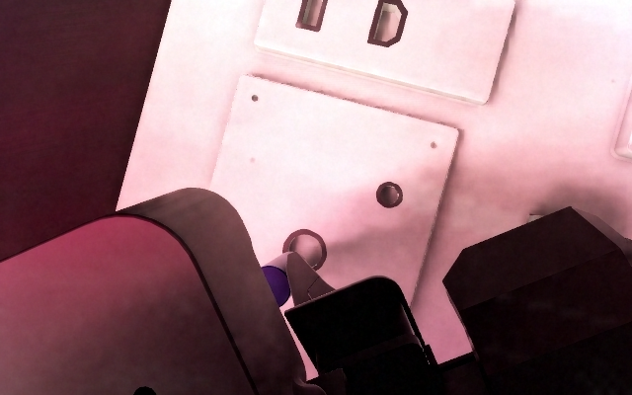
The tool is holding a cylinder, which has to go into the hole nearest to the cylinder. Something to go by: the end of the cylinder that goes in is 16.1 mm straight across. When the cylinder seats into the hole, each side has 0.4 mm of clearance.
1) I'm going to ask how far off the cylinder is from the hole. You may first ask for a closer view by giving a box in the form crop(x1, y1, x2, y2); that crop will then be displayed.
crop(260, 220, 360, 320)
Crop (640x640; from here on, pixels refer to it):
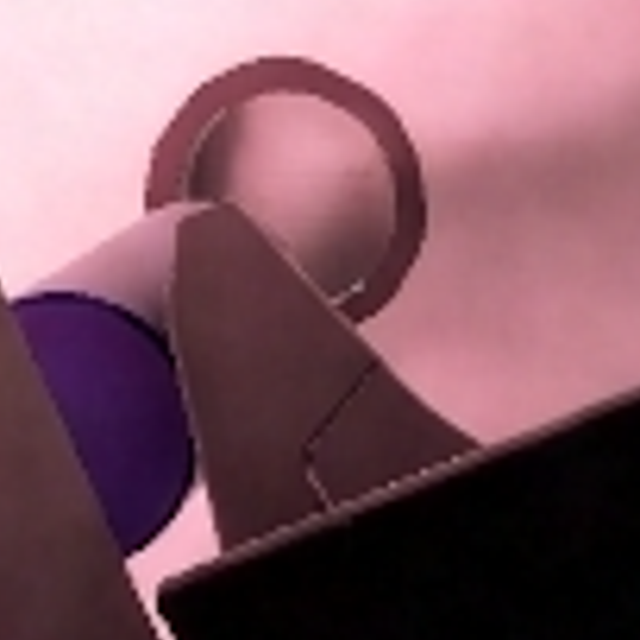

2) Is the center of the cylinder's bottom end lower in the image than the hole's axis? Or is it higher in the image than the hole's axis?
lower

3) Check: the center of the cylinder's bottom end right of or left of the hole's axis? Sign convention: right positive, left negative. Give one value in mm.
-4.0

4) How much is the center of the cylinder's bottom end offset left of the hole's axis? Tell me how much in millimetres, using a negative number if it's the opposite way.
+4.0

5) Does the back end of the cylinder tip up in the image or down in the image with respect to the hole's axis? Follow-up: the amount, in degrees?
0 deg

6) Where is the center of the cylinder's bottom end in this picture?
[201, 313]

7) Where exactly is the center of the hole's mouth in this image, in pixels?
[285, 204]

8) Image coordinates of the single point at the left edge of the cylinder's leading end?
[91, 311]

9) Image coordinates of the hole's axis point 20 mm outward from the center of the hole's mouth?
[250, 233]

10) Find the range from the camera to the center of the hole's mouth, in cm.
25.1 cm

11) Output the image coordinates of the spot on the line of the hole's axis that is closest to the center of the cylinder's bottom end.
[255, 228]

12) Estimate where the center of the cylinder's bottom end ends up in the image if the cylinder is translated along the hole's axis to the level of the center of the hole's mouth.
[234, 282]

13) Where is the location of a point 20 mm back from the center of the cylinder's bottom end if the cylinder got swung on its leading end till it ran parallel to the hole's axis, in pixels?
[155, 354]
